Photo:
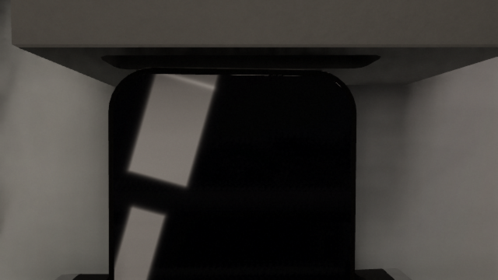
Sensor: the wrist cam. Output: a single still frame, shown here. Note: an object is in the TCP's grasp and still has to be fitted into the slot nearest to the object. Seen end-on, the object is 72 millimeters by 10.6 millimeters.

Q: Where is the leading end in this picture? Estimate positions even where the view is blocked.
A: (235, 70)
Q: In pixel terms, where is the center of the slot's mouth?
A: (243, 62)
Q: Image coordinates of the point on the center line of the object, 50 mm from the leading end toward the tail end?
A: (234, 235)
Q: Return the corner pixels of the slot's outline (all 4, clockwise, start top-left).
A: (94, 55), (386, 54), (361, 68), (119, 69)
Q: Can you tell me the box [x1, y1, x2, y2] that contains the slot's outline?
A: [94, 54, 386, 69]
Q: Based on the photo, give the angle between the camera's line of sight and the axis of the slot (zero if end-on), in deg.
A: 74.2 deg
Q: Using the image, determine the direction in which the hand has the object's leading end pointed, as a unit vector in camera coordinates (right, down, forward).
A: [0.00, -1.00, -0.01]
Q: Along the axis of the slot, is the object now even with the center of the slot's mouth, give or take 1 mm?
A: Yes
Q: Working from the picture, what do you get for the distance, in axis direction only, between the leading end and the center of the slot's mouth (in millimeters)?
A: 1.0 mm
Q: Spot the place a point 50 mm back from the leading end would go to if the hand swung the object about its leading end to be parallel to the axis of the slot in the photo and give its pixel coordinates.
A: (238, 235)
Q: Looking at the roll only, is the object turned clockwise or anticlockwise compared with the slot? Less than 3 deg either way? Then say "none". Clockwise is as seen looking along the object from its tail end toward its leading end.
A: none
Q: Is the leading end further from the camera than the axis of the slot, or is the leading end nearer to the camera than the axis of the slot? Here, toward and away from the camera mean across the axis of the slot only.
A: Further
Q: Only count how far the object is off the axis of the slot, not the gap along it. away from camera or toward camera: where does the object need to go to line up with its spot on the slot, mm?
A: toward camera, 4.6 mm
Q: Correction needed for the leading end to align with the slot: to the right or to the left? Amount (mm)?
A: Right, 2.5 mm
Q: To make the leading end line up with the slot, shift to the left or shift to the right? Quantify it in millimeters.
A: Right, 2.5 mm
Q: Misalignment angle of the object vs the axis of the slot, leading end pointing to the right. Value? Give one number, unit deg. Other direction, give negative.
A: +1.2
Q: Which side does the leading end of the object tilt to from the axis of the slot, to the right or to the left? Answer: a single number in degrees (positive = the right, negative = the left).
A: +1.2
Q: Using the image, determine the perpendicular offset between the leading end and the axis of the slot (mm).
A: 5.3 mm
